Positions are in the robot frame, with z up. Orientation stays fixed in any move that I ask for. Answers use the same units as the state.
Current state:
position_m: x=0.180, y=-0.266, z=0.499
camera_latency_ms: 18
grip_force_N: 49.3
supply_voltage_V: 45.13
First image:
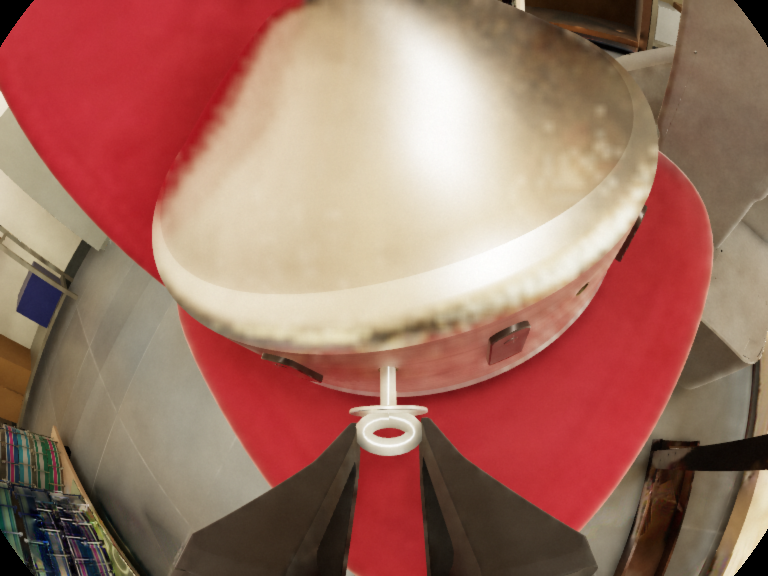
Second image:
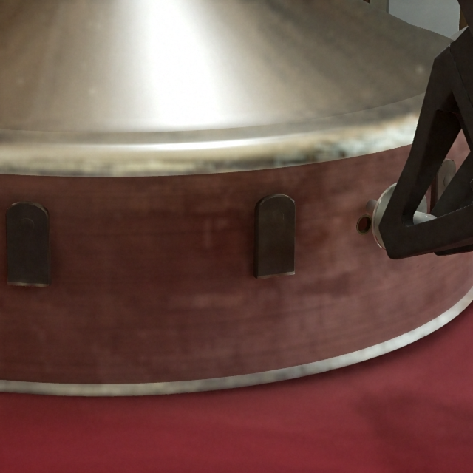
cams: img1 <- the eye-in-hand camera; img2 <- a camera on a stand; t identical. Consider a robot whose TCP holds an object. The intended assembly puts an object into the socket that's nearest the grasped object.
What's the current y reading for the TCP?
-0.266
